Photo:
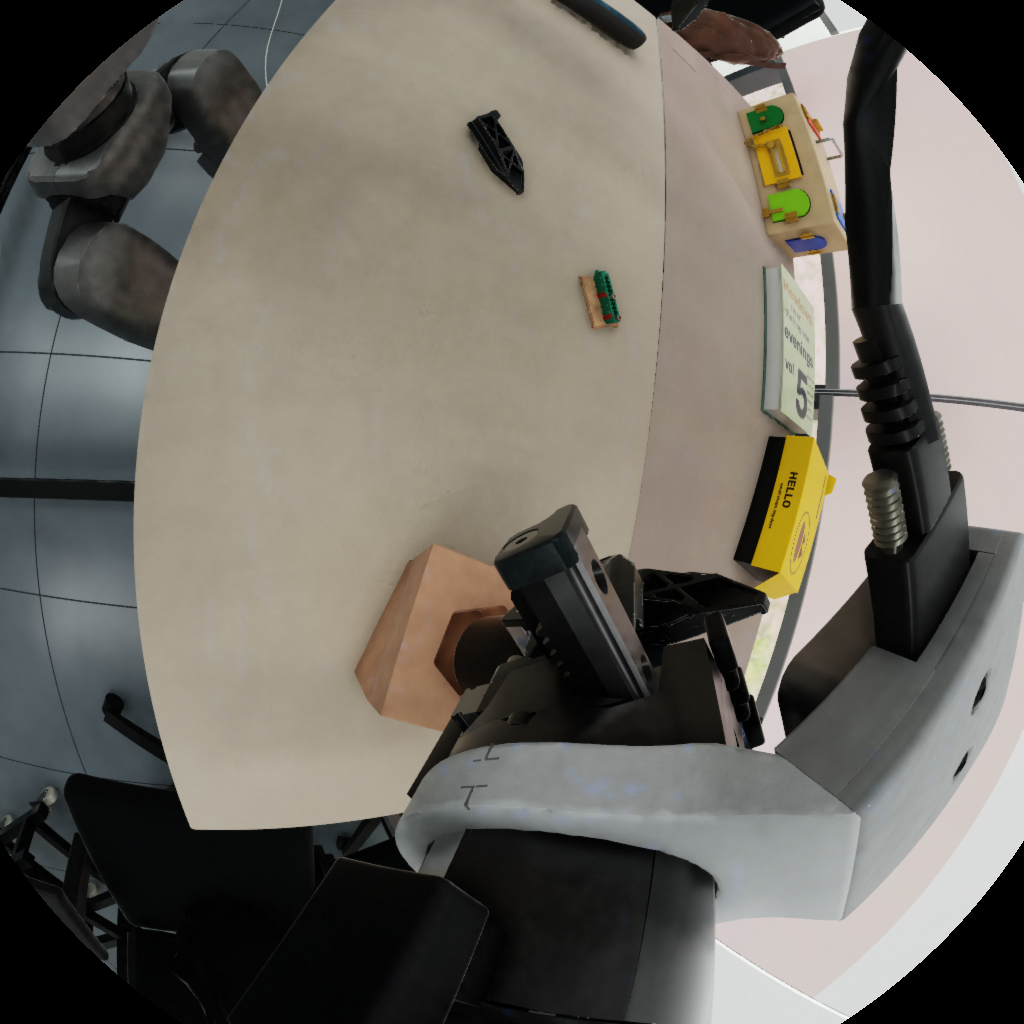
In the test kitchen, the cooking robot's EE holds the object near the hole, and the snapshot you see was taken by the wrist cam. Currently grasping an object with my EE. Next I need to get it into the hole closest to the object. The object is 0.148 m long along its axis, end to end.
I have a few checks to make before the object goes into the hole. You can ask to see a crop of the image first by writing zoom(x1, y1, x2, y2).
zoom(270, 394, 900, 1024)
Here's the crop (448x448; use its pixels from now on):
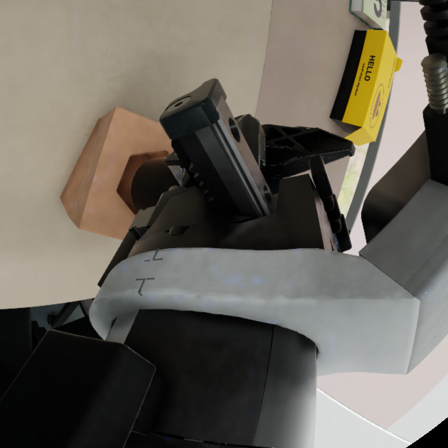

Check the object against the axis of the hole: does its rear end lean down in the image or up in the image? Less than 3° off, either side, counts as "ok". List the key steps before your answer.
Leading end at [156, 190]
50 mm back along its center line: [205, 192]
If it were straight, that would be at [189, 192]
The difference has a component of 0.0 px up in the image
At about 1.59 px/mm, that's 0.0 / 1.59 = 0.0 mm
Its rear end leans asin(0.0 / 50) = 0° that way
Answer: ok

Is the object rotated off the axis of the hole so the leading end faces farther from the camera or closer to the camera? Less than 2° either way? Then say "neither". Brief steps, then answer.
Leading end at [156, 190]
50 mm back along its center line: [205, 192]
If it were straight, that would be at [189, 192]
The difference has a component of 17.3 px farther from the camera
At about 1.39 px/mm, that's 17.3 / 1.39 = 12.4 mm
Its rear end leans asin(12.4 / 50) = 14° that way, so its leading end points closer to the camera
Answer: Closer

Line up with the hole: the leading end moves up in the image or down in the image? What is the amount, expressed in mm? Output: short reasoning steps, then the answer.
Leading end at [156, 190], hole at [153, 185]
Gap along the axis ≈ 8.8 mm
Pushed straight in, it lands at [152, 189]
Its miss has a component of 4.4 px down in the image
Scale that way ≈ 1.26 px/mm
Offset = 4.4 / 1.26 = 3.5 mm
Answer: 3.5 mm up

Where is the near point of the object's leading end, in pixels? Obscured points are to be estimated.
[129, 188]

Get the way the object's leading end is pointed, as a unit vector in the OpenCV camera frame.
[-0.65, 0.23, 0.72]

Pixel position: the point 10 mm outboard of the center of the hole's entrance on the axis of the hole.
[159, 185]

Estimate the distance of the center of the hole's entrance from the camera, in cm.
23.7 cm

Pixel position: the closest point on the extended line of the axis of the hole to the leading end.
[158, 185]

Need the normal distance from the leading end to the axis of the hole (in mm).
3.6
